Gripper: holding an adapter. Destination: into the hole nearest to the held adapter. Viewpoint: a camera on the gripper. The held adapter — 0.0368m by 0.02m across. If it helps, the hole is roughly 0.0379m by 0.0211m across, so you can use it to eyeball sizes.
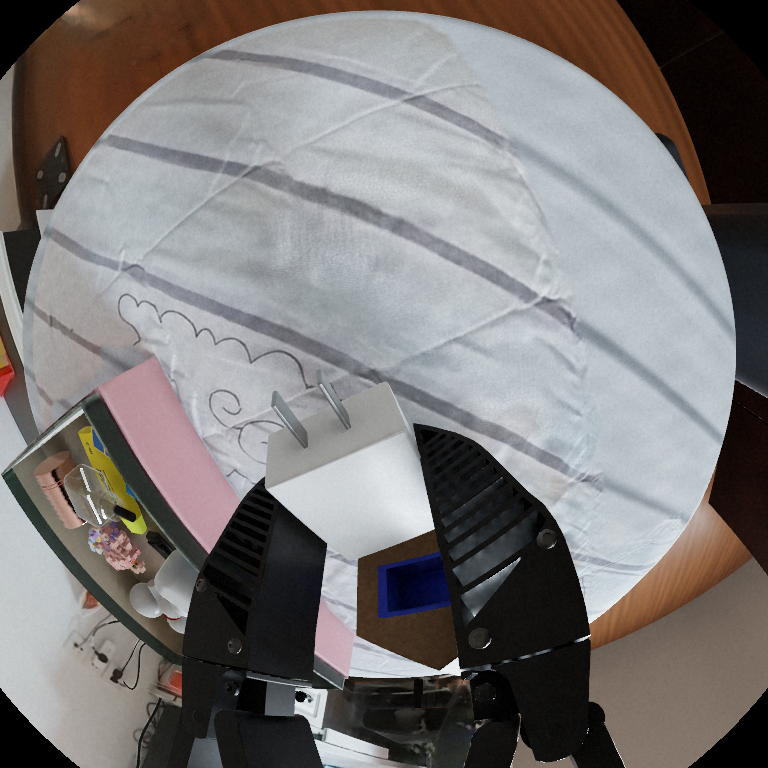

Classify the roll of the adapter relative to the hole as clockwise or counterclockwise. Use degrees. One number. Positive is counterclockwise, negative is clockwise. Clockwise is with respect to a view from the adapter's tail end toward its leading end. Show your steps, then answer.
Across its leading end, its midline runs from (344, 538) to (443, 499)
Matched to the hole, that would run from (344, 530) to (445, 506)
So it's rolled about 10° counterclockwise
Final answer: 10
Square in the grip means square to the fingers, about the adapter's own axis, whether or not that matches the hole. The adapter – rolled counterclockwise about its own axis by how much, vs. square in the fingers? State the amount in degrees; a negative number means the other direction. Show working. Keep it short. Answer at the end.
Across its leading end, its midline runs from (344, 538) to (443, 499)
Square in the fingers, that would run from (344, 529) to (445, 507)
So it's rolled about 11° counterclockwise
Final answer: 11
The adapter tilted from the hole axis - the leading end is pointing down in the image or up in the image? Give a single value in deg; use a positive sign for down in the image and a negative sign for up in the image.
-4
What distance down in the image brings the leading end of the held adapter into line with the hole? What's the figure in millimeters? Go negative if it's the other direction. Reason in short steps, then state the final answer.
Leading end at (393, 520), hole at (429, 581)
Gap along the axis ≈ 38.6 mm
Pushed straight in, it lands at (428, 563)
Its miss has a component of 18.2 px up in the image
Scale that way ≈ 2.09 px/mm
Offset = 18.2 / 2.09 = 8.7 mm
Final answer: 8.7
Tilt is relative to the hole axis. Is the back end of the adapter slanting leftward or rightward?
It slants rightward.
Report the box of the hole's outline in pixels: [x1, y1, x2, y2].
[386, 547, 478, 612]
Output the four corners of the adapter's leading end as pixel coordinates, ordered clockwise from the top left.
(341, 515), (433, 477), (453, 522), (349, 562)
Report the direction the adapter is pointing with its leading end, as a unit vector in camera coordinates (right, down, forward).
[0.36, 0.73, 0.58]
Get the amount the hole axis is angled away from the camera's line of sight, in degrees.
27 deg
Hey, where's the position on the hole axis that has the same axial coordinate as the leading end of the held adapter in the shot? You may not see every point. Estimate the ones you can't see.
(392, 542)
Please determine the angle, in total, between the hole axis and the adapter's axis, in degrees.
5 deg
